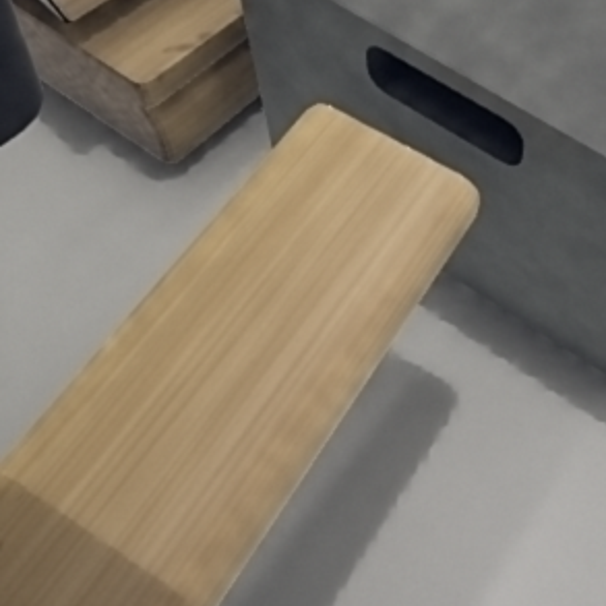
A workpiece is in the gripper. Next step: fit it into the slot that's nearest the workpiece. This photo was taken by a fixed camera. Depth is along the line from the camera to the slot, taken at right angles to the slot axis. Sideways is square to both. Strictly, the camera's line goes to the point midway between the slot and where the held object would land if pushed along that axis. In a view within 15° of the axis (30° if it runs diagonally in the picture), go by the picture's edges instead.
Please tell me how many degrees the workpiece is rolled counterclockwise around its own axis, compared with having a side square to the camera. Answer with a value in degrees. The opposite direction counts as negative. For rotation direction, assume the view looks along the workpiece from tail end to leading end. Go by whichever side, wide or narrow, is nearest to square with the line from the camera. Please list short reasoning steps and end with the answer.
Across its leading end, its midline runs from (317,109) to (483,197)
Square to the camera, that would run from (317,94) to (478,208)
So it's rolled about 21° counterclockwise
Answer: 21
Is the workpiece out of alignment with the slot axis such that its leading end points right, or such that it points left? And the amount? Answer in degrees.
left, 7 degrees
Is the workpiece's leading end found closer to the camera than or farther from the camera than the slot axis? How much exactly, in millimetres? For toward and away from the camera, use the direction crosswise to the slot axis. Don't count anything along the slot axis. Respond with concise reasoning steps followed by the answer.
Leading end at (399,152), slot at (442,105)
Gap along the axis ≈ 11.0 mm
Pushed straight in, it lands at (447,102)
Its miss has a component of 5.5 px closer to the camera
Scale that way ≈ 3.25 px/mm
Offset = 5.5 / 3.25 = 1.7 mm
Answer: closer, 1.7 mm
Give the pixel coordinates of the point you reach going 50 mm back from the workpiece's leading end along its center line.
(125,511)
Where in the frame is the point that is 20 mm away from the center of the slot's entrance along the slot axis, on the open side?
(351,200)
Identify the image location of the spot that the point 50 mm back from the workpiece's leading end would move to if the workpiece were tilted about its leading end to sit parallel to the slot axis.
(82,479)
